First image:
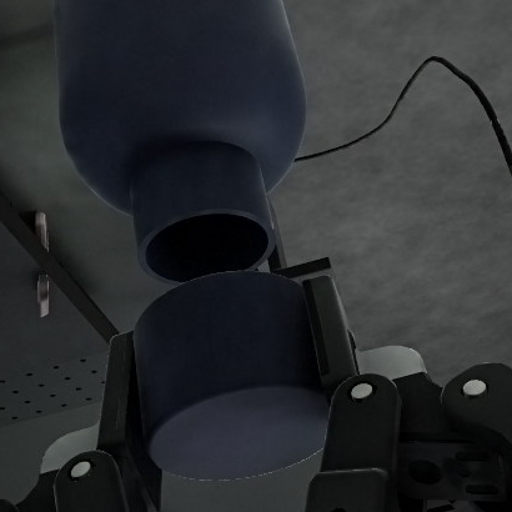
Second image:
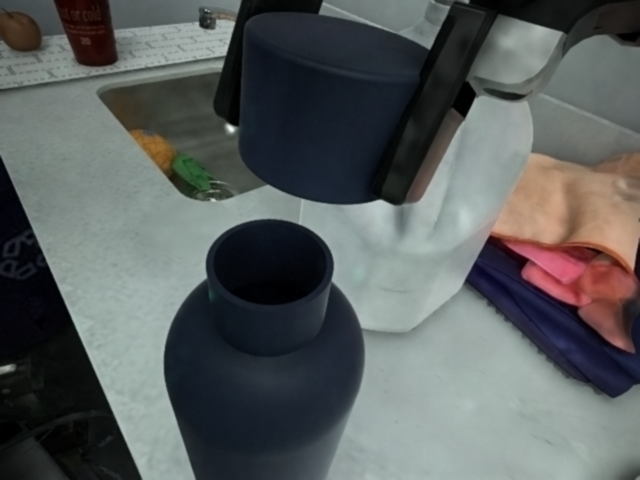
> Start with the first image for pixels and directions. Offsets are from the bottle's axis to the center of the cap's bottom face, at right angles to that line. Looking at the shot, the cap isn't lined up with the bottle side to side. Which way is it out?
Right
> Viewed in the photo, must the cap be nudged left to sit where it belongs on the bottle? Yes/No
Yes
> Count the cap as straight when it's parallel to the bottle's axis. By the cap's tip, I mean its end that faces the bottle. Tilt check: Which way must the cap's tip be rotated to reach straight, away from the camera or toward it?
The tip must be rotated 5° toward the camera.
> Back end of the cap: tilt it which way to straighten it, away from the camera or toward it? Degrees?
Away from the camera, 5°
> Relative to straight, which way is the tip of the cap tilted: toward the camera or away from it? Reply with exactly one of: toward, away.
away
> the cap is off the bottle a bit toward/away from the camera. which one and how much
toward, 14 mm
